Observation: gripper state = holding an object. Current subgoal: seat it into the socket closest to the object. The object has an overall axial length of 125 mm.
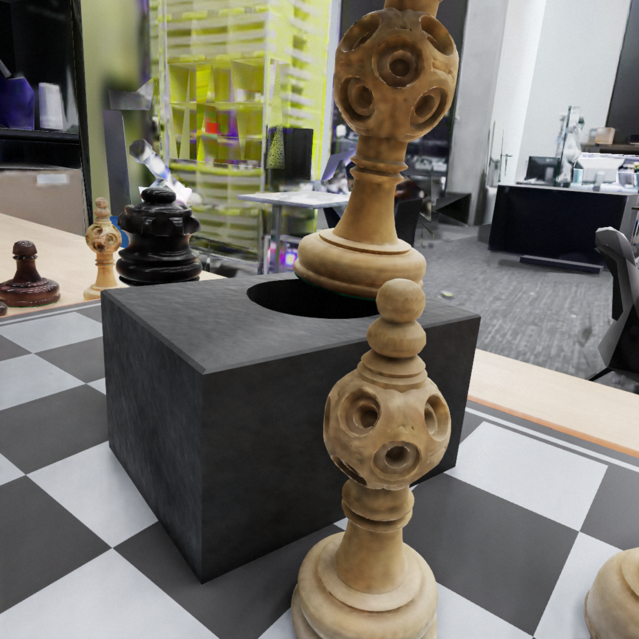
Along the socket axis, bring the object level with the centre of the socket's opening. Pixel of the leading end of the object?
(355, 296)
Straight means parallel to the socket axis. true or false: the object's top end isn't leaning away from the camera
true
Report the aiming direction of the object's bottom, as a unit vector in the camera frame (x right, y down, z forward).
[-0.15, 0.93, 0.33]
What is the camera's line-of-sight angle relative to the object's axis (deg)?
76°
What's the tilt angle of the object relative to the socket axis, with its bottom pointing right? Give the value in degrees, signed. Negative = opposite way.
-5
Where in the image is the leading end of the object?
(357, 281)
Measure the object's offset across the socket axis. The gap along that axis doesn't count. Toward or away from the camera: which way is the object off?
Away from the camera
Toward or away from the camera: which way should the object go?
Toward the camera
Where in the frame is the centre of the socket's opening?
(319, 296)
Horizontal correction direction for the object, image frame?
left
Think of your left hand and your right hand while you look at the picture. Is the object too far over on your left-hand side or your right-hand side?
It's too far over on the right-hand side.
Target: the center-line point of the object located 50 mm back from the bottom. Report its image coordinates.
(391, 89)
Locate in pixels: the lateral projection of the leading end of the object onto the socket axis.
(321, 280)
